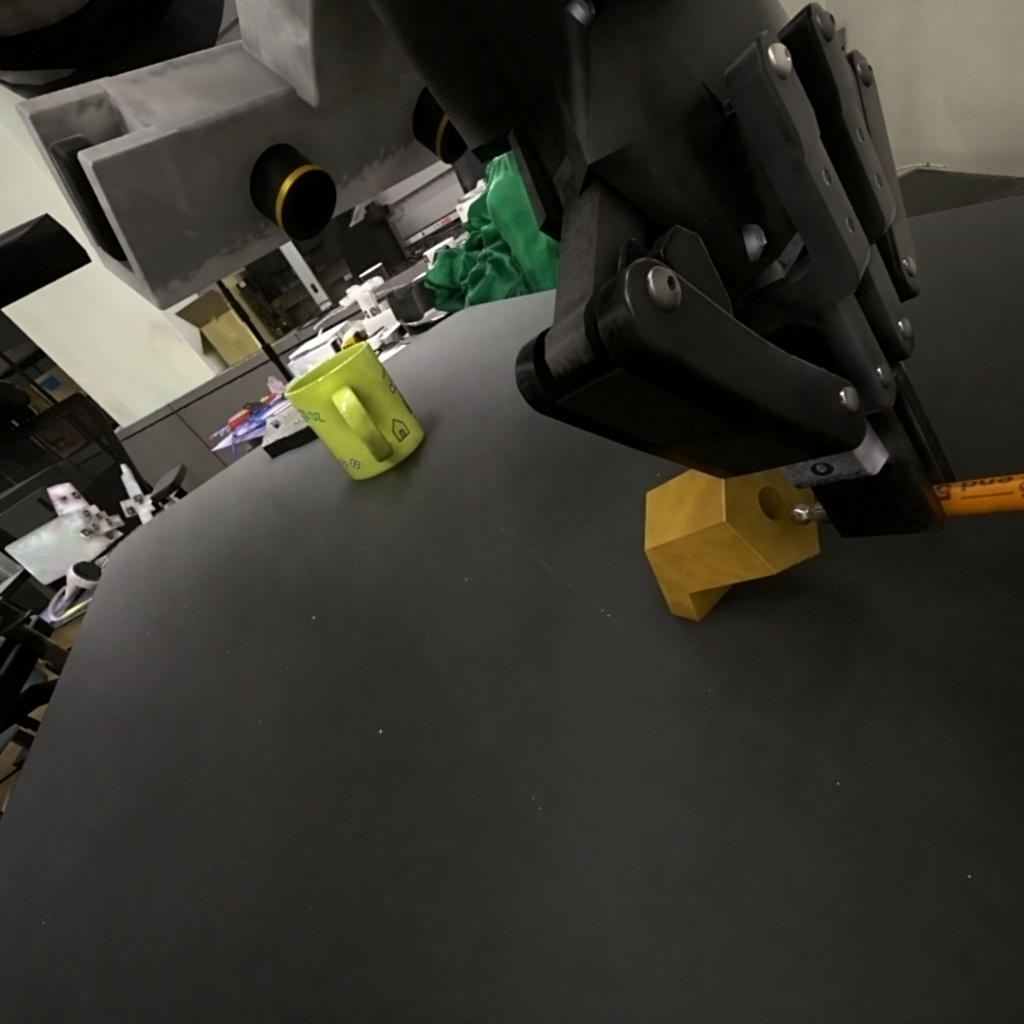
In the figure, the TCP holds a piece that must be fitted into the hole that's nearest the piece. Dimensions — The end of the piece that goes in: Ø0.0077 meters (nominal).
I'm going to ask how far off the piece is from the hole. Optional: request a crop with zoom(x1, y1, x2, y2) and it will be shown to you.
zoom(750, 460, 860, 570)
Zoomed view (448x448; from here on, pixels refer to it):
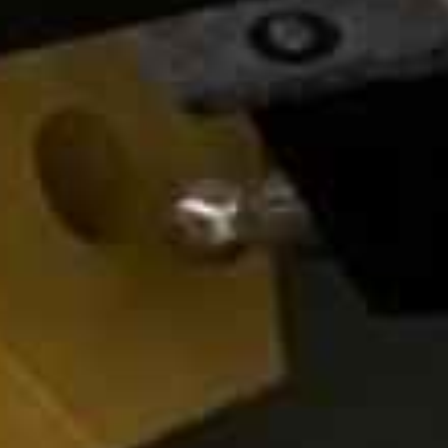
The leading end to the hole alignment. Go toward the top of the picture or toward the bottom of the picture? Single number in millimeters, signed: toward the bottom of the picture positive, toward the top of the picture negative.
-5.5
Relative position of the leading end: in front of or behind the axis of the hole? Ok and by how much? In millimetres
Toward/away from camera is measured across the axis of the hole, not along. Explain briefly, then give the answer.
Leading end at (176, 227), hole at (90, 177)
Gap along the axis ≈ 2.5 mm
Pushed straight in, it lands at (146, 237)
Its miss has a component of 26.2 px away from the viewer
Scale that way ≈ 8.69 px/mm
Offset = 26.2 / 8.69 = 3.0 mm
Final answer: Behind, 3.0 mm
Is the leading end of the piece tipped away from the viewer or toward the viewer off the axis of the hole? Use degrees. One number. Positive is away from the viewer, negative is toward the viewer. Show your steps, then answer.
If it were straight, the piece would be seen about 56° from end-on
It's seen about 64° from end-on
Its back end leans 64 - 56 = 8° away from the viewer, so its leading end points toward the viewer
Final answer: -8
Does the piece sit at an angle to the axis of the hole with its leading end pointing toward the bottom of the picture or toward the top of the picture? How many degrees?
Up, 12°
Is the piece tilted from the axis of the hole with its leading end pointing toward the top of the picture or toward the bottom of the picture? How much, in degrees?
Up, 12°
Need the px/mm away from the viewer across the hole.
8.8
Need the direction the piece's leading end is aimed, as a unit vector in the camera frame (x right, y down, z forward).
[-0.56, 0.12, 0.82]
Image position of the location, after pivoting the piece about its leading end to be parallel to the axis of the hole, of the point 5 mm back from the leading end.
(239, 206)
